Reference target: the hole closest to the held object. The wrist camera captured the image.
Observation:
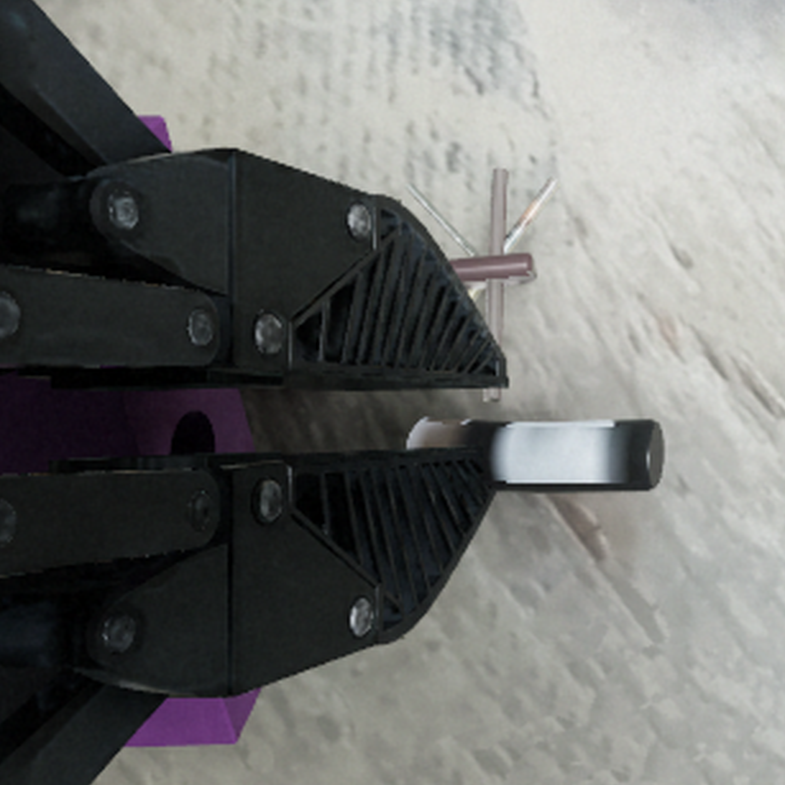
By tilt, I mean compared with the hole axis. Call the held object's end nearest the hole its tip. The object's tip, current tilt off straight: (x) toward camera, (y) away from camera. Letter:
y
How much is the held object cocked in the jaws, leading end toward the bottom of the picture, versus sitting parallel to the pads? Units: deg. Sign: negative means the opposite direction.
-2
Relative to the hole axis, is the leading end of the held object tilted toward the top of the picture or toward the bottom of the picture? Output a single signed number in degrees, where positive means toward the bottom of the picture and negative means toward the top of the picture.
-1
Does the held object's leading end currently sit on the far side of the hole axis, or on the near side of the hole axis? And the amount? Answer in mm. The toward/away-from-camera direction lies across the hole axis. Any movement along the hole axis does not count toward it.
far side, 6.0 mm
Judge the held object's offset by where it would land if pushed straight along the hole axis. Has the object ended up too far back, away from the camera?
Yes
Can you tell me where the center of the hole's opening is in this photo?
(193, 453)
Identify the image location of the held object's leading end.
(420, 452)
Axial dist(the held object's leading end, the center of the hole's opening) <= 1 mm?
no
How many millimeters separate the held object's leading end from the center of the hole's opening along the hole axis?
32.3 mm
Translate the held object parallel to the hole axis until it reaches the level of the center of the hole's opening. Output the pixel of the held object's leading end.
(211, 454)
